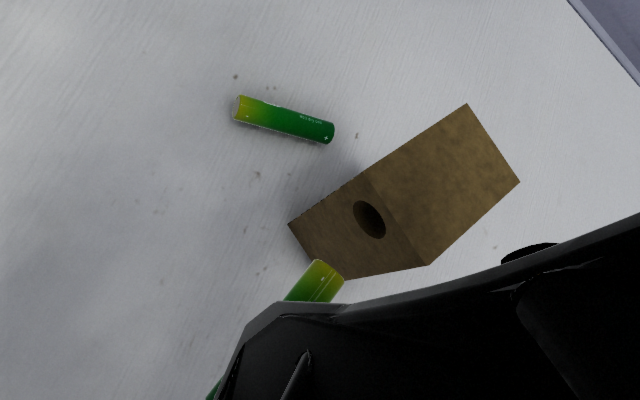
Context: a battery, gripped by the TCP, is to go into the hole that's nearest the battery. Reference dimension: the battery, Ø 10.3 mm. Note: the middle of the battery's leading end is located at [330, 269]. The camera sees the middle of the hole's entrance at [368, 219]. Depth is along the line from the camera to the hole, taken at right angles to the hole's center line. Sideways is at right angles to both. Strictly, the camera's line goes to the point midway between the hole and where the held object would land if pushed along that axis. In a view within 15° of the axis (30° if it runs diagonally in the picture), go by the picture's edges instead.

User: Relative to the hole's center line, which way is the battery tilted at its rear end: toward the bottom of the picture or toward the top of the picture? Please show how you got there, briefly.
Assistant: Leading end at [330, 269]
10 mm back along its center line: [307, 299]
If it were straight, that would be at [302, 291]
The difference has a component of 9.7 px toward the bottom of the picture
At about 3.89 px/mm, that's 9.7 / 3.89 = 2.5 mm
Its rear end leans asin(2.5 / 10) = 14° that way, so its leading end points toward the top of the picture
=> Down
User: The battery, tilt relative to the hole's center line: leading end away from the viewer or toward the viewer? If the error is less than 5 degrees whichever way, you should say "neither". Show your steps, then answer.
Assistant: Leading end at [330, 269]
10 mm back along its center line: [307, 299]
If it were straight, that would be at [302, 291]
The difference has a component of 2.2 px away from the viewer
At about 1.16 px/mm, that's 2.2 / 1.16 = 1.9 mm
Its rear end leans asin(1.9 / 10) = 11° that way, so its leading end points toward the viewer
=> Toward
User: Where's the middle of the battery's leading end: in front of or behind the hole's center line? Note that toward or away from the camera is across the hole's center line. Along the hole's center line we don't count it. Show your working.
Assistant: Leading end at [330, 269], hole at [368, 219]
Gap along the axis ≈ 19.9 mm
Pushed straight in, it lands at [380, 231]
Its miss has a component of 2.2 px toward the viewer
Scale that way ≈ 1.76 px/mm
Offset = 2.2 / 1.76 = 1.2 mm
=> In front
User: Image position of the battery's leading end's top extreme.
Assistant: [315, 257]
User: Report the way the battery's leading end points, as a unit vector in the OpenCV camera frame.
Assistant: [0.61, -0.73, 0.30]
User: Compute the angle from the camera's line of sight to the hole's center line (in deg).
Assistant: 59 degrees
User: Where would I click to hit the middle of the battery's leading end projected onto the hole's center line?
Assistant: [318, 257]
